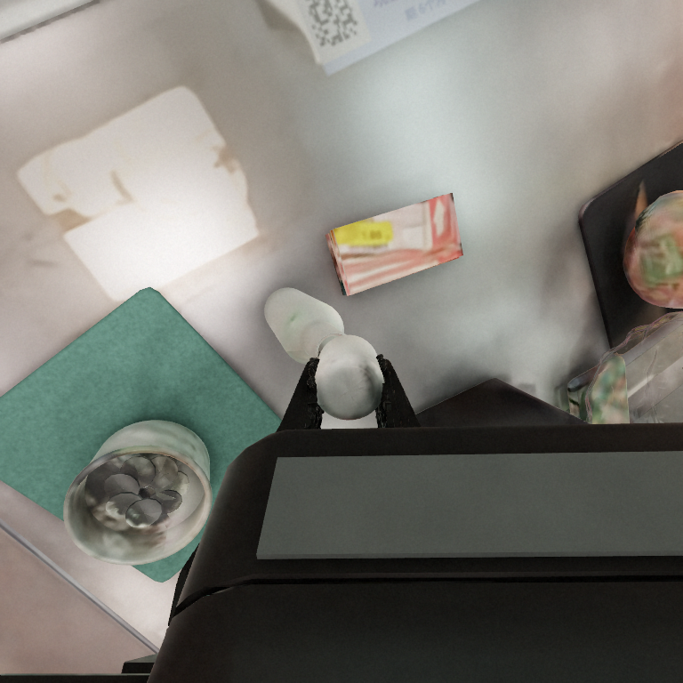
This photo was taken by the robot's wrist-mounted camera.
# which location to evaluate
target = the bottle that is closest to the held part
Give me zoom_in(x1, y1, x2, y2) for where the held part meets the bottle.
zoom_in(290, 300, 420, 430)
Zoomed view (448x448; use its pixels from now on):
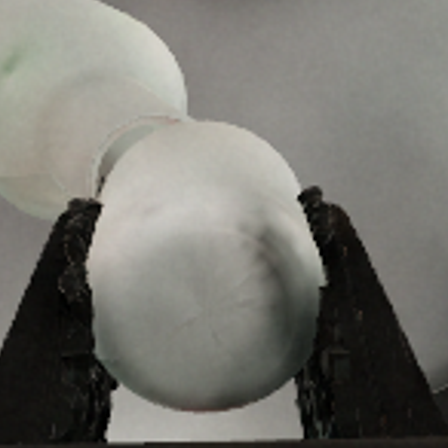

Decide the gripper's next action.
Tilt the held part's rear end 18° right, pivoting on its leading end. Then slide it straight on.
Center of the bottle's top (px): (152, 179)
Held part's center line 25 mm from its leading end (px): (203, 303)
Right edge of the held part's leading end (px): (305, 221)
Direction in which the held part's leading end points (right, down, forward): [0.01, -0.26, 0.97]
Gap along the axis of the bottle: 20.0 mm
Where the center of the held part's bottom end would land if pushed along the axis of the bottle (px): (151, 176)
